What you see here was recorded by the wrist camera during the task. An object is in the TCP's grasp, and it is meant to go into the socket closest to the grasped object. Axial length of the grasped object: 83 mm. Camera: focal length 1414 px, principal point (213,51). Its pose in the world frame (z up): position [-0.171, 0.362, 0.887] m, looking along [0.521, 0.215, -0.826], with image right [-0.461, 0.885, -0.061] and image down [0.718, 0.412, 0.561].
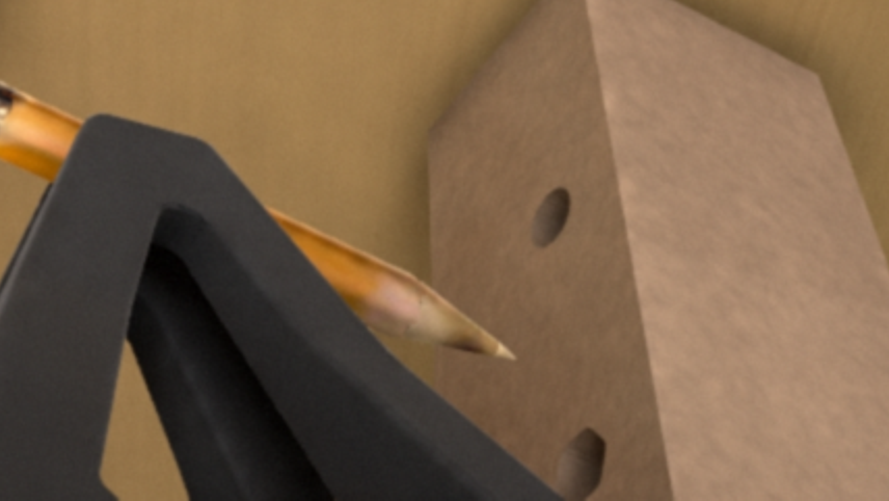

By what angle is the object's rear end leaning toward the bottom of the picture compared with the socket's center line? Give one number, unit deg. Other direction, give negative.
-1.6
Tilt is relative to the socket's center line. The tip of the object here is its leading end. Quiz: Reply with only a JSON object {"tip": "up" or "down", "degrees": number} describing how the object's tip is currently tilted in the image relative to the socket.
{"tip": "down", "degrees": 1.6}
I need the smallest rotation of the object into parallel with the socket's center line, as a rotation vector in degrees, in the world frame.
[-2, 0, 0]
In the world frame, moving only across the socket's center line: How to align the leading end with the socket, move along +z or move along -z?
+z
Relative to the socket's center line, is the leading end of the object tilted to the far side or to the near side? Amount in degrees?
near side, 1.9°
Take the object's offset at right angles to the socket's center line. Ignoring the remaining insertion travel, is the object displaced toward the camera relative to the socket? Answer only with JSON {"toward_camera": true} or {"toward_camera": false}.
{"toward_camera": false}
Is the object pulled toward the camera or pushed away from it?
pushed
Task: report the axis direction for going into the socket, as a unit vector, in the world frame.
[0.00, 1.00, 0.00]
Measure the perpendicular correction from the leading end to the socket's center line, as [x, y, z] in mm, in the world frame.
[4.0, 0.0, 8.1]
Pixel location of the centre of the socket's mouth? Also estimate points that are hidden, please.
(580,467)
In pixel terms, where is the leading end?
(517,359)
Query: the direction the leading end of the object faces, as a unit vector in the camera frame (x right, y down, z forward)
[0.88, 0.44, 0.18]
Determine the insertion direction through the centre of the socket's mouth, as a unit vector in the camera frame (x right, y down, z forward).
[0.89, 0.41, 0.21]
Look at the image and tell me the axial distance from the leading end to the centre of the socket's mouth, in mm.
10 mm
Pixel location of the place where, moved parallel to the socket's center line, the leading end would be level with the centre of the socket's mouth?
(589,391)
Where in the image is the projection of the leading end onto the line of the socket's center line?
(505,436)
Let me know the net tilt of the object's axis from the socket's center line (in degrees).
2.5°
